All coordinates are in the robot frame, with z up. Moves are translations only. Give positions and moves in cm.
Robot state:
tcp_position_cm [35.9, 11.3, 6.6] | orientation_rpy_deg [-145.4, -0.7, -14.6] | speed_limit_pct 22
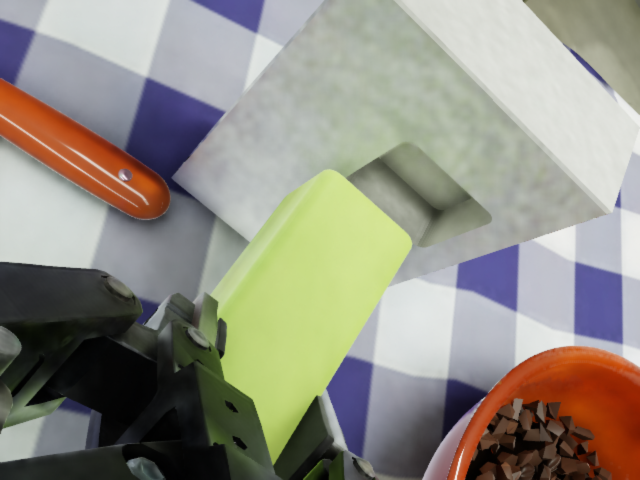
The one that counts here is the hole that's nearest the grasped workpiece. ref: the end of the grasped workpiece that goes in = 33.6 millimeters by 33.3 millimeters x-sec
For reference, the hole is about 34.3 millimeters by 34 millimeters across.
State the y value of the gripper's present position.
11.3 cm
